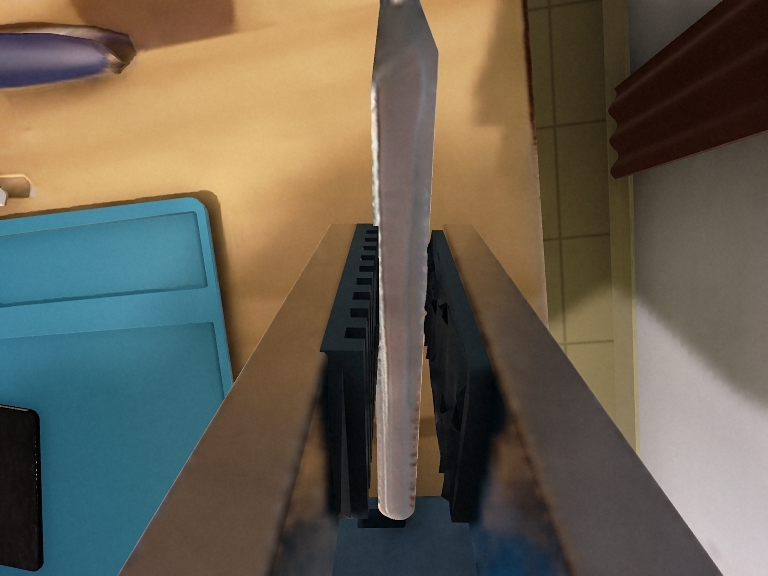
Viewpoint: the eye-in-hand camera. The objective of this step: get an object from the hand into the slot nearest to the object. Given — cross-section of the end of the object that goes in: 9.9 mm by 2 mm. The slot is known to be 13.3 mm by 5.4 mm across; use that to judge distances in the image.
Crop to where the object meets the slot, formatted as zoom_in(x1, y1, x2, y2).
zoom_in(300, 390, 450, 540)
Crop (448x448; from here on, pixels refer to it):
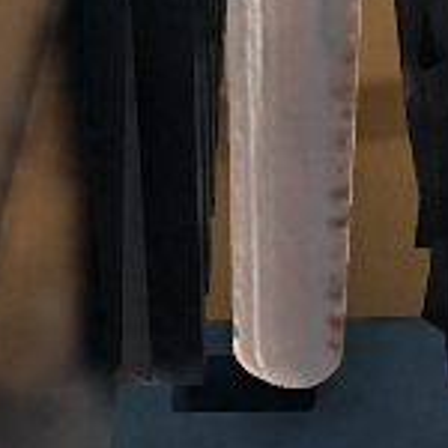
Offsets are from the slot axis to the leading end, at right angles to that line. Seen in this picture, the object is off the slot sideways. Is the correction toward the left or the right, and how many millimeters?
Toward the left, 3.6 mm
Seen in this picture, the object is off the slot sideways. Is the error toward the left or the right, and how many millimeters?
Toward the right, 3.6 mm
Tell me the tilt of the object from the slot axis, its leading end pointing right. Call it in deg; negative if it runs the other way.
-7
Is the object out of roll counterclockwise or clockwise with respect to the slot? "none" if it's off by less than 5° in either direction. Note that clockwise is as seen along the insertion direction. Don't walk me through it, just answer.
Clockwise
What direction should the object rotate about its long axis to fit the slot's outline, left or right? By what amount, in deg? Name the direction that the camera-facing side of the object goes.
8° right
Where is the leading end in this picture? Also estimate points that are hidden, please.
(283, 378)
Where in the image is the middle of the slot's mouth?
(244, 382)
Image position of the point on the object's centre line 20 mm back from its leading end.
(286, 228)
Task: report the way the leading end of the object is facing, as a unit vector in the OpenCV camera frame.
[0.00, 0.89, 0.45]
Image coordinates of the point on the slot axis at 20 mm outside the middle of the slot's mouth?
(213, 235)
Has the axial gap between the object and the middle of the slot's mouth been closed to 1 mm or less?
Yes
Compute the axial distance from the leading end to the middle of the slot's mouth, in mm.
0.3
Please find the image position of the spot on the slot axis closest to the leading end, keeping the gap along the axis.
(243, 380)
